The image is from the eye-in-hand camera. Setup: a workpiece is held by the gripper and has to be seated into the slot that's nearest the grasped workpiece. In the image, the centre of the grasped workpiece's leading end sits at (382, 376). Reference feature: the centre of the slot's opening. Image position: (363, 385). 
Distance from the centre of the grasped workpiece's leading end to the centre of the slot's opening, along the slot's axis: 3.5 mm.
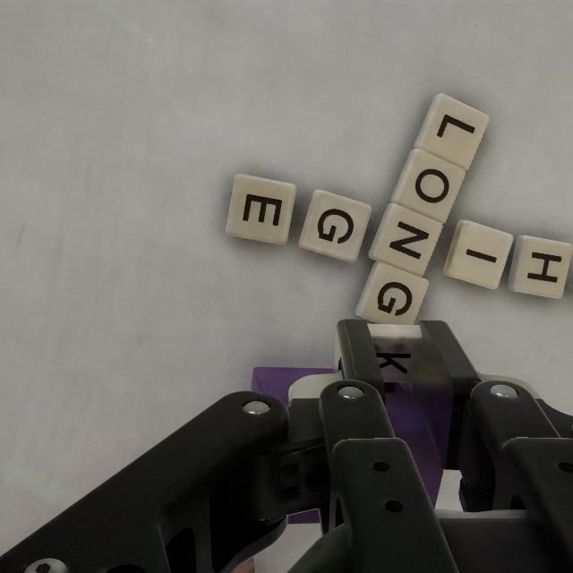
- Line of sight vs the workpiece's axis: 38.4 degrees
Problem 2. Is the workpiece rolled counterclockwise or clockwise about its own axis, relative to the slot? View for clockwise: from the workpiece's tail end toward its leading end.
Clockwise
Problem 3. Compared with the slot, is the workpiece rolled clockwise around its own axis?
Yes
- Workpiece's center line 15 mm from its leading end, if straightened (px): (391, 327)
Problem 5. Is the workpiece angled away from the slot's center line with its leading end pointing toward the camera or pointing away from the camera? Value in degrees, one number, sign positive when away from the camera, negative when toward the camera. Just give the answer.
25.8
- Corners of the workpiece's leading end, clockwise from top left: (347, 368), (416, 371), (418, 385), (347, 382)
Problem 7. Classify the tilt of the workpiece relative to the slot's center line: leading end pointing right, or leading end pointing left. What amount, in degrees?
Right, 0.1 degrees
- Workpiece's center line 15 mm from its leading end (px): (389, 341)
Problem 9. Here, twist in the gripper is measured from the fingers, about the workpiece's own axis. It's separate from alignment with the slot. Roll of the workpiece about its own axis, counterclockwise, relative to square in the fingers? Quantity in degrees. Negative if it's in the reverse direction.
-2.1
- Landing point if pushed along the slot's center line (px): (380, 388)
